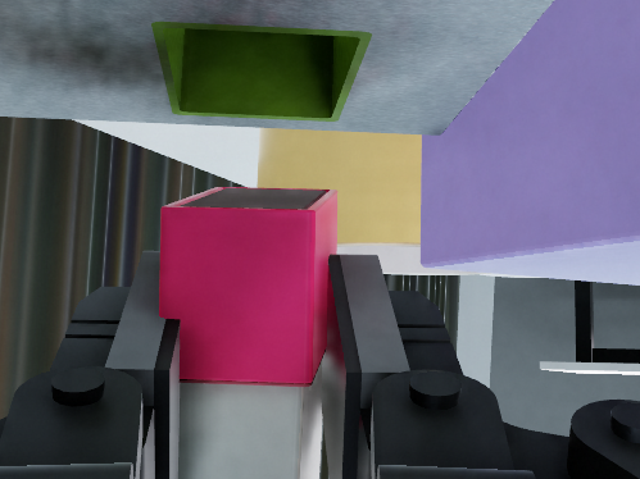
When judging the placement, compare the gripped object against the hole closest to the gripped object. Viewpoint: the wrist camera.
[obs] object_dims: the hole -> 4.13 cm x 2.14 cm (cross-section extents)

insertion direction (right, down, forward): [0.03, -0.97, 0.22]
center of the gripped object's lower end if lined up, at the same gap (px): (253, 189)
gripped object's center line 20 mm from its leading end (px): (256, 355)
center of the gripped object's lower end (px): (259, 197)

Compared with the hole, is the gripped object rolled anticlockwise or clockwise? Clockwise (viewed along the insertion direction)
anticlockwise

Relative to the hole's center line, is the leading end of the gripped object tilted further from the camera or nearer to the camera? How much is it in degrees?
nearer, 13°
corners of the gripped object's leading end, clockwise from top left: (159, 206), (216, 186), (338, 189), (315, 210)

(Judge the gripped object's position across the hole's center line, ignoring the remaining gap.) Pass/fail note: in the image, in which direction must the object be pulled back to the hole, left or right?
Left

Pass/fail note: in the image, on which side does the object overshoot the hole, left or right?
Right
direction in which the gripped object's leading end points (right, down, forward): [0.02, -1.00, 0.00]

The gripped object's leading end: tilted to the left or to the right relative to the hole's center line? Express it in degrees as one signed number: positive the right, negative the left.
-1

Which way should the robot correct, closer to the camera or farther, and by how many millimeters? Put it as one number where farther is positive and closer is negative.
-5.7 mm

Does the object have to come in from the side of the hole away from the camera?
Yes
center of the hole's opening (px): (258, 79)
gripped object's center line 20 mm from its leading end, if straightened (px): (252, 358)

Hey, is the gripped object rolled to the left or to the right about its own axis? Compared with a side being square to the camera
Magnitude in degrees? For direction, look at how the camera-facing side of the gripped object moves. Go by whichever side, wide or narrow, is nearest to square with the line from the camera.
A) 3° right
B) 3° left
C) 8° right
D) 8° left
D
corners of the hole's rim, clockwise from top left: (162, 27), (361, 37), (331, 118), (180, 111)
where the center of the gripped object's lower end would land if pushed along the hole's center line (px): (263, 90)
